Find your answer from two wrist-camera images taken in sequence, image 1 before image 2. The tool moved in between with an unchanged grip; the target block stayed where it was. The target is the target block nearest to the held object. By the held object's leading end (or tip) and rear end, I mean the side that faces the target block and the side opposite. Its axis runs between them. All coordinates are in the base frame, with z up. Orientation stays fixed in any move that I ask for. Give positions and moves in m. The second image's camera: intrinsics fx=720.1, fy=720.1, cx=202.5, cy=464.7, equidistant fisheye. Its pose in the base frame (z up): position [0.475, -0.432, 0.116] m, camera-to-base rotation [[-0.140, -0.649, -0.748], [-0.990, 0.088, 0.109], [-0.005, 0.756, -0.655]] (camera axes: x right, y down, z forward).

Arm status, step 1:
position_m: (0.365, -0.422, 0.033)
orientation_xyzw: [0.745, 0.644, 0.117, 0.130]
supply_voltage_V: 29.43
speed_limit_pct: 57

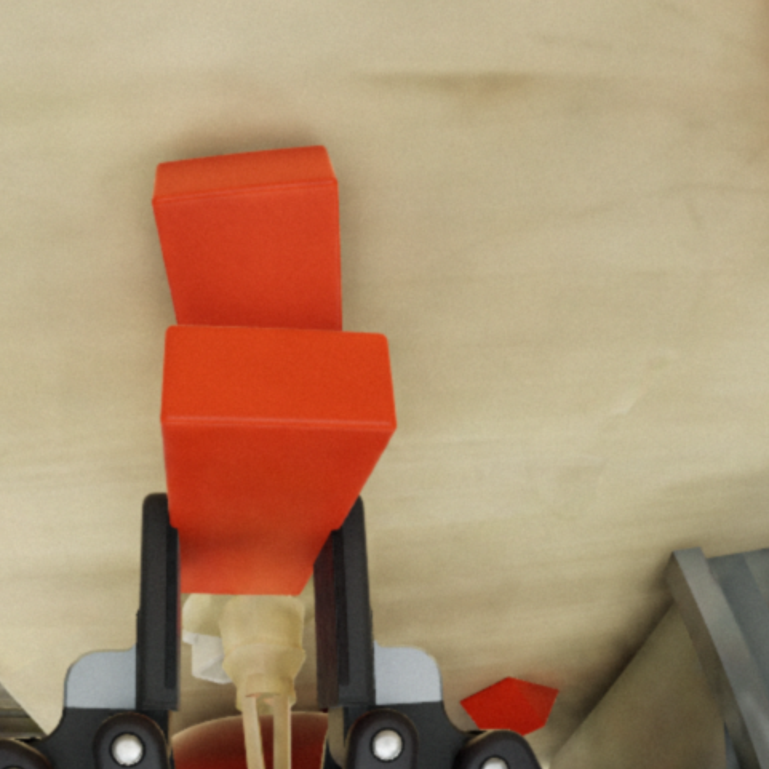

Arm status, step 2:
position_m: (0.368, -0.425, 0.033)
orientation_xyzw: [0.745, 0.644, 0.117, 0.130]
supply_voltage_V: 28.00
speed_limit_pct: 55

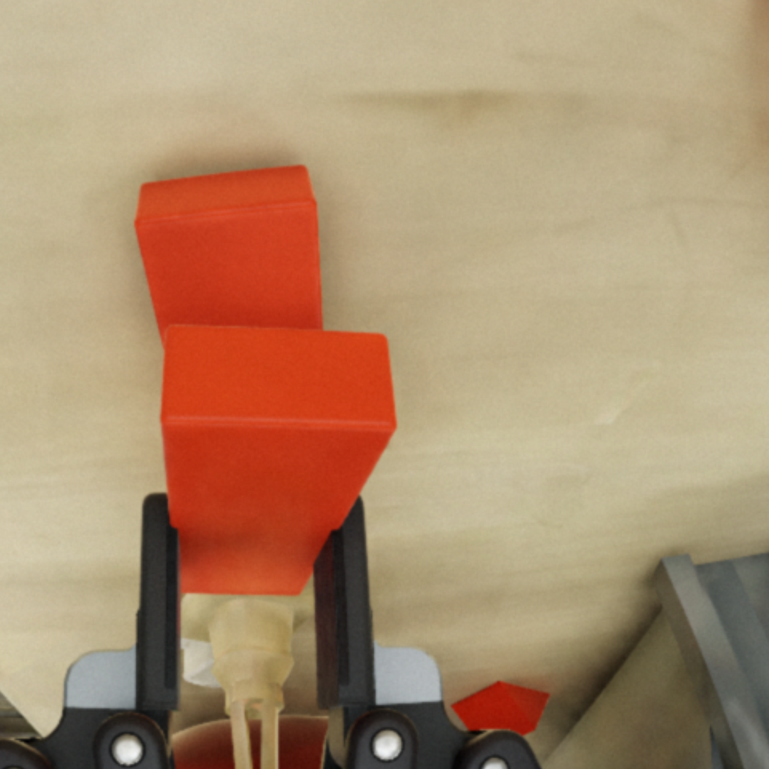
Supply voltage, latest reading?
28.00 V

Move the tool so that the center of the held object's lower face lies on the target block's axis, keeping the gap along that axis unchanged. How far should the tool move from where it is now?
(0.000, 0.000, 0.000)

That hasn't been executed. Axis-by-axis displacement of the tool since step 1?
(0.003, -0.003, 0.000)
